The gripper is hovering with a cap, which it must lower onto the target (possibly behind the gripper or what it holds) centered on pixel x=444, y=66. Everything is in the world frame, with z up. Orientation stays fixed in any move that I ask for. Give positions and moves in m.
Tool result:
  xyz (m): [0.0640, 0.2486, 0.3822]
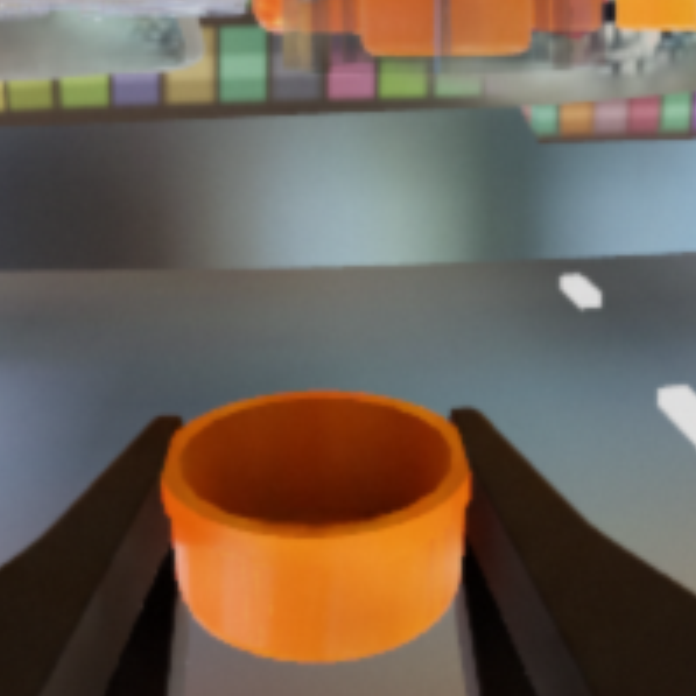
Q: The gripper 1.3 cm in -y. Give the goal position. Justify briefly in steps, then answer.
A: Now at [0.0640, 0.2486, 0.3822]
Move by [0.0000, -0.0130, 0.0000]
x: 0.0640 + 0.0000 = 0.0640
y: 0.2486 - 0.0130 = 0.2356
z: 0.3822 + 0.0000 = 0.3822
Answer: [0.0640, 0.2356, 0.3822]
